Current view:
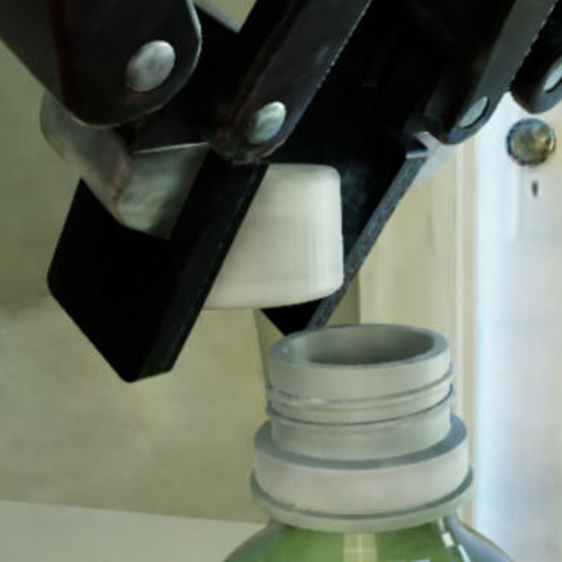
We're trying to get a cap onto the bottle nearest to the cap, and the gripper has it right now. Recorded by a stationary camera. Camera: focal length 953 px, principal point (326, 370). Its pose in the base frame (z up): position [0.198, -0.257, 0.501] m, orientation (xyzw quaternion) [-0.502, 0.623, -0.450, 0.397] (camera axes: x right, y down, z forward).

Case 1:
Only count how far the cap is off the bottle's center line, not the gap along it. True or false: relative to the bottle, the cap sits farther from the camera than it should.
True
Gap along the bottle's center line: 6.8 mm

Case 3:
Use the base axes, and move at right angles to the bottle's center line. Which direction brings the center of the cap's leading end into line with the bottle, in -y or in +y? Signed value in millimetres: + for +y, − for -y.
-15.2
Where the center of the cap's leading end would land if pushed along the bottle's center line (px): (243, 337)

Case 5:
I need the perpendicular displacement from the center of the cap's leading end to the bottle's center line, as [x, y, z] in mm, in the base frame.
[-9.4, -15.2, 0.0]

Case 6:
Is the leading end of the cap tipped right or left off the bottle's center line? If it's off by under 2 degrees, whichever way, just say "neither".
neither

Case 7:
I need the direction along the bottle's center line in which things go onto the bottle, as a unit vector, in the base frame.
[0.00, 0.00, -1.00]
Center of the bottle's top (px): (358, 343)
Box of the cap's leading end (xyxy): [136, 273, 343, 312]

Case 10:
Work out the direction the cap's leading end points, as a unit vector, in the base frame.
[-0.01, 0.01, -1.00]
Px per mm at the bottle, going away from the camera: 1.9
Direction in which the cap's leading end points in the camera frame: [0.03, 0.96, 0.26]
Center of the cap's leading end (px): (240, 291)

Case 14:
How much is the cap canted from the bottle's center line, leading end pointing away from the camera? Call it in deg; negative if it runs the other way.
-1
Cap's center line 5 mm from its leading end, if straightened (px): (238, 256)
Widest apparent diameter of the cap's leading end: 207 px
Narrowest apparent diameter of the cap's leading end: 38 px
